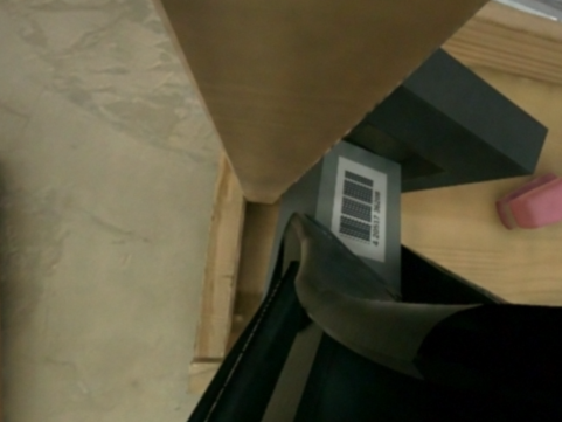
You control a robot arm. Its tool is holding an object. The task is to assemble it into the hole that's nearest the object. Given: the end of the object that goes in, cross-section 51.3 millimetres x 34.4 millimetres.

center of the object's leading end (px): [336, 180]
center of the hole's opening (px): [377, 160]
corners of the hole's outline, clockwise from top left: [324, 151], [369, 123], [447, 171], [383, 184]
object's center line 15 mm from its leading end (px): [333, 208]
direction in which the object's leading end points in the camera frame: [0.09, -0.86, 0.50]
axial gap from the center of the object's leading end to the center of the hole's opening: 16.4 mm
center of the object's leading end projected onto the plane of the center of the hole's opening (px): [350, 148]
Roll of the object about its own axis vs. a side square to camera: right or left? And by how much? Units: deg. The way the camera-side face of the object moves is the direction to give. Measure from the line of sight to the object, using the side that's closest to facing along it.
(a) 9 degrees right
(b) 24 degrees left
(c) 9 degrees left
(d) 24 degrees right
d
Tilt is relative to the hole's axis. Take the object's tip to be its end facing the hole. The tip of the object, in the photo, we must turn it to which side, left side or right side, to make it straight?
right
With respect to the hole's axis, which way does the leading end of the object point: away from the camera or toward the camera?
away
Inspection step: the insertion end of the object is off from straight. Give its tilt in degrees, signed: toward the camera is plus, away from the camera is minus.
-22°
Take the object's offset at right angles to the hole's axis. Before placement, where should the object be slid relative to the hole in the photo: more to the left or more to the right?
It should be slid more to the right.
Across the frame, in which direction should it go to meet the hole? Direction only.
right
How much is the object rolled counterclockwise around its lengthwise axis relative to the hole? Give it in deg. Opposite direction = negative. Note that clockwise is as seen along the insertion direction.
-1
